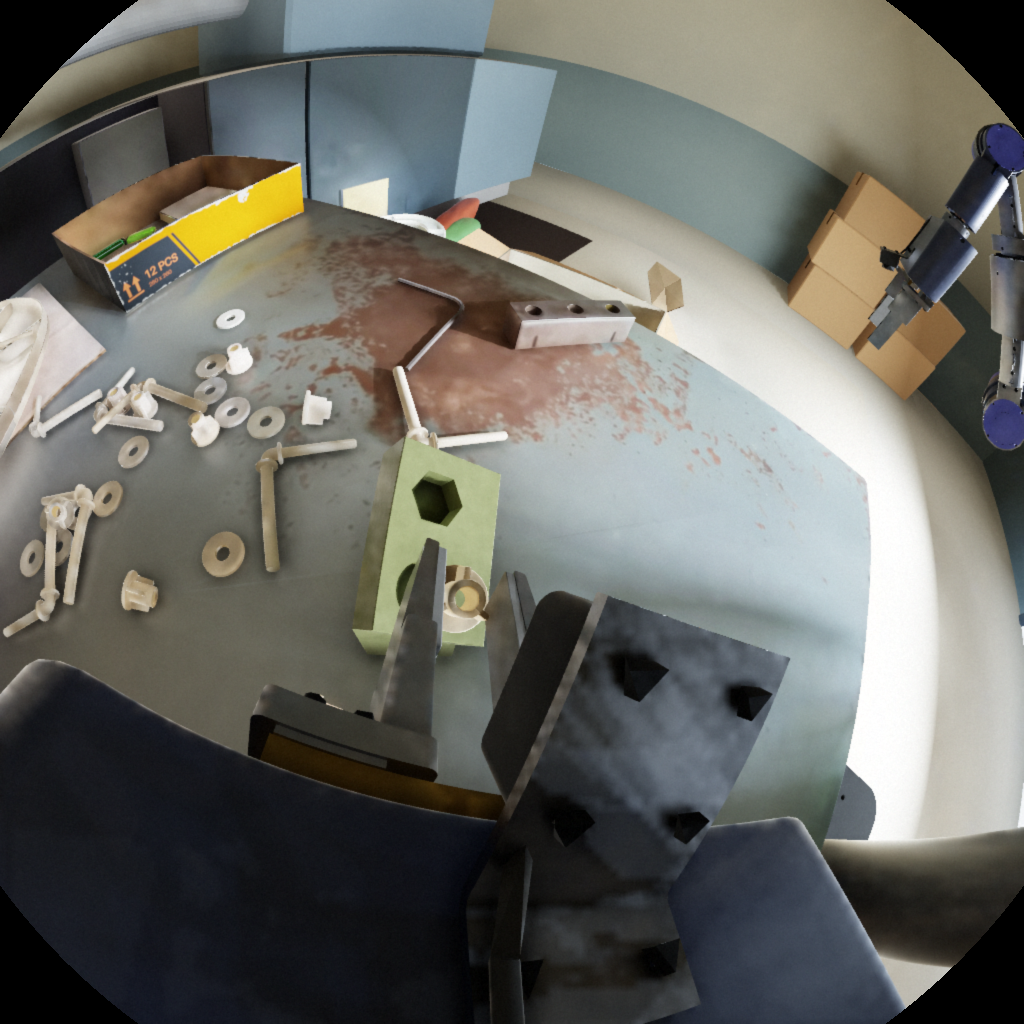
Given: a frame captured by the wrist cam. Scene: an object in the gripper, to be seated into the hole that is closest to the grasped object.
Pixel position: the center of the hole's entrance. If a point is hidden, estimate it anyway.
[424, 592]
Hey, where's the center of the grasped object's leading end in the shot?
[454, 598]
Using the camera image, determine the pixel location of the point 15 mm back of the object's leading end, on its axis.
[464, 598]
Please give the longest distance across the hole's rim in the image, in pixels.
63 px
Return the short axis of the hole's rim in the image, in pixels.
55 px
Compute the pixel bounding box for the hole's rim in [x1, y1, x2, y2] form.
[396, 560, 451, 623]
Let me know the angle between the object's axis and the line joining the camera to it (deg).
13°
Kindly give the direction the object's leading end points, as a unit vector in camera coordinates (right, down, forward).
[-0.34, 0.19, 0.92]
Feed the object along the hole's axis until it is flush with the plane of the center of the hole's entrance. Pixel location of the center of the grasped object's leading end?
[425, 601]
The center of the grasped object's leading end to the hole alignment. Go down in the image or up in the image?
up
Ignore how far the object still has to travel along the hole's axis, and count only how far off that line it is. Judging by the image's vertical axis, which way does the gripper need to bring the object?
Up
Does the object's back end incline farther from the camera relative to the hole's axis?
no
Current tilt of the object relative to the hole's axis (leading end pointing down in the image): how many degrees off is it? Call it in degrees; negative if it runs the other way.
-1
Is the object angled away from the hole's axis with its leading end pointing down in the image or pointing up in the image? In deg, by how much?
up, 1°
